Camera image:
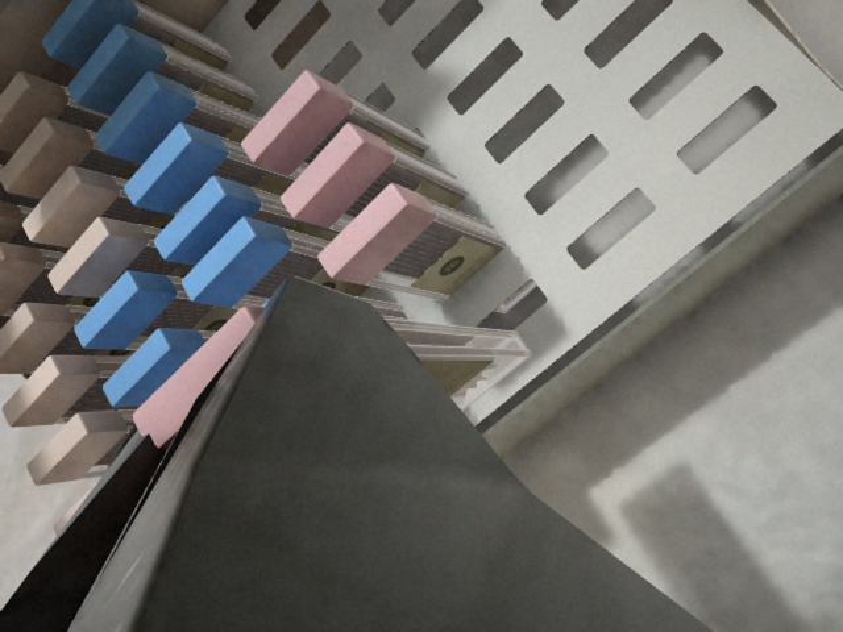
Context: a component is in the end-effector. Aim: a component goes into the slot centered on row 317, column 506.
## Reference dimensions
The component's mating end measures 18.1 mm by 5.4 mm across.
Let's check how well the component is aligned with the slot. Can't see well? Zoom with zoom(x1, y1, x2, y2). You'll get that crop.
zoom(310, 160, 680, 530)
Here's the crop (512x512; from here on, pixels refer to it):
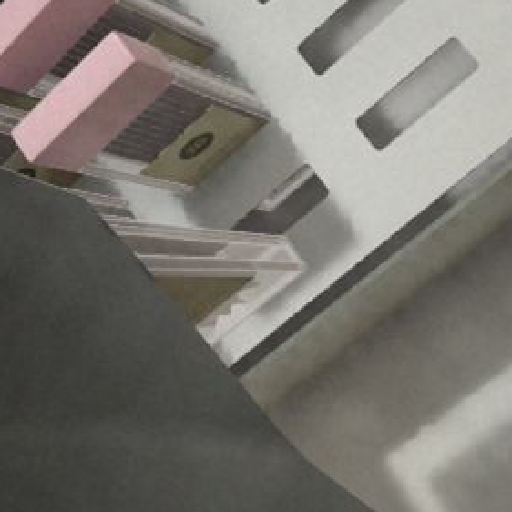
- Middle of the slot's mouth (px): (272,217)
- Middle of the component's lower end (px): (245,295)
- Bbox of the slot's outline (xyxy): [219, 164, 327, 268]
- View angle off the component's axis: 23°
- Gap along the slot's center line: 18 mm
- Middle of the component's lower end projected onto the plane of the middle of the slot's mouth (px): (296,296)
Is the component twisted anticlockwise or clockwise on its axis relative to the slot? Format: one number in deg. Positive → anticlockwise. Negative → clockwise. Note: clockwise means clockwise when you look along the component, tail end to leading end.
-1
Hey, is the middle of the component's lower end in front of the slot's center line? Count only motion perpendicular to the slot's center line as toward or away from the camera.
Yes
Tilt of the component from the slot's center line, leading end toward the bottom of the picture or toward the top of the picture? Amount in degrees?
1° up
